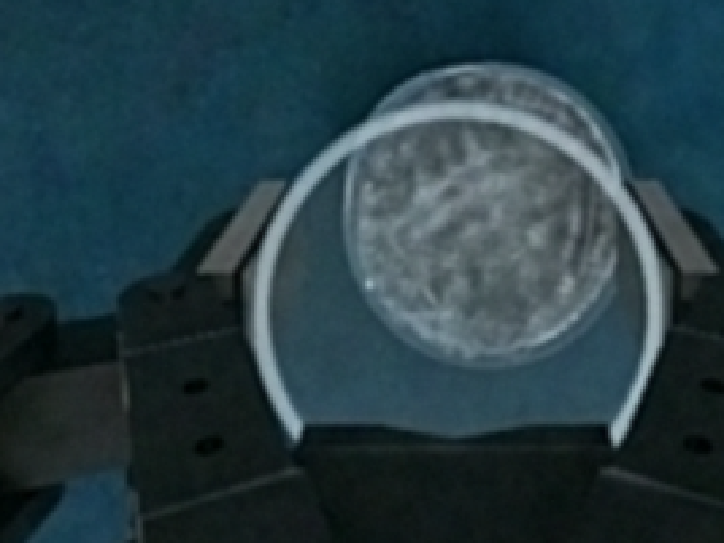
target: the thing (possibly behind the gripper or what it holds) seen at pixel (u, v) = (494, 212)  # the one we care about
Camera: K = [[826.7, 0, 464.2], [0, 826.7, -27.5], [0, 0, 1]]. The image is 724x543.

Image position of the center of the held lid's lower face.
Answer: (458, 293)
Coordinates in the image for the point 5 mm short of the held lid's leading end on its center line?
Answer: (458, 304)
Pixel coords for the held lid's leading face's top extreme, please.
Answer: (458, 96)
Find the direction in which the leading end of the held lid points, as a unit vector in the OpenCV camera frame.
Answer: [0.00, 0.06, 1.00]
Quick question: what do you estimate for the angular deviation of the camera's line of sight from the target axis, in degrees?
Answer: 13°
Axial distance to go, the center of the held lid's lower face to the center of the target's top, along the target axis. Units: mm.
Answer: Unclear from nearly end-on: about 22 to 39 mm. A look from the side would help.
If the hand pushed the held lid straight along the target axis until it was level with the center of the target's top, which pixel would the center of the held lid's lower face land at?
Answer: (437, 249)
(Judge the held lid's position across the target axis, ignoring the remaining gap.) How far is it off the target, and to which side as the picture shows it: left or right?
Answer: 11 mm to the left
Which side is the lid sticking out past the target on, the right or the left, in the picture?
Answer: left
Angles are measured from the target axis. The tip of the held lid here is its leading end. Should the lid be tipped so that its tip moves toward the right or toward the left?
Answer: Its tip should move toward the left.
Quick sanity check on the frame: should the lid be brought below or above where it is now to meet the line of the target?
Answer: Above
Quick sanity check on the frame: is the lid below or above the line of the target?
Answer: Below
